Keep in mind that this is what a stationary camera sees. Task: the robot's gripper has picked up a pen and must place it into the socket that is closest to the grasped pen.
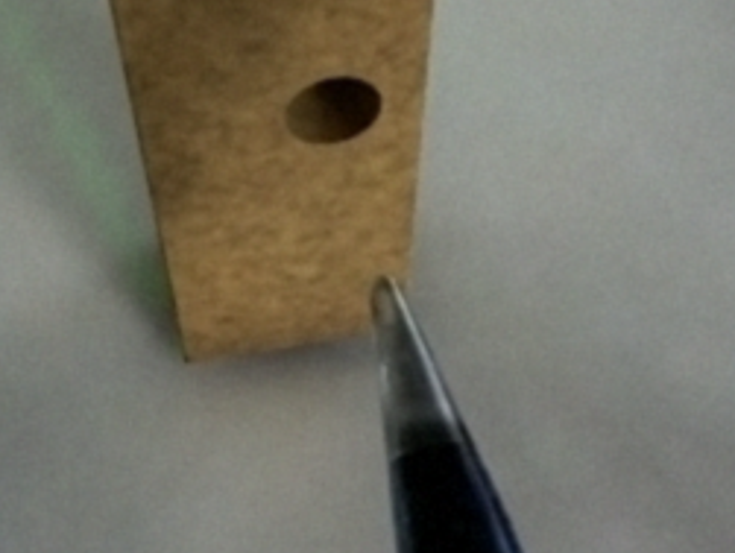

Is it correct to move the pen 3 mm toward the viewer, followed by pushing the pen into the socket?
Not yet. That move goes the wrong way. Swing the pen's back end 6 degrees toward the viewer, pivoting on its leading end. Move the pen 3 mm away from the viewer. Then slide it straight in.
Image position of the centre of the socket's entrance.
[333, 111]
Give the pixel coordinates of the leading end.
[381, 280]
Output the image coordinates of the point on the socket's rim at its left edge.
[285, 124]
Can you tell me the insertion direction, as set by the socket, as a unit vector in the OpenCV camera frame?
[-0.16, -0.74, 0.65]
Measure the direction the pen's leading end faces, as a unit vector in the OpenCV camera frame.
[-0.19, -0.80, 0.56]
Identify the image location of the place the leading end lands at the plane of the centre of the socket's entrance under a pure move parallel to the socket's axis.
[331, 97]
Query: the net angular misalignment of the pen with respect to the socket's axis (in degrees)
6 degrees
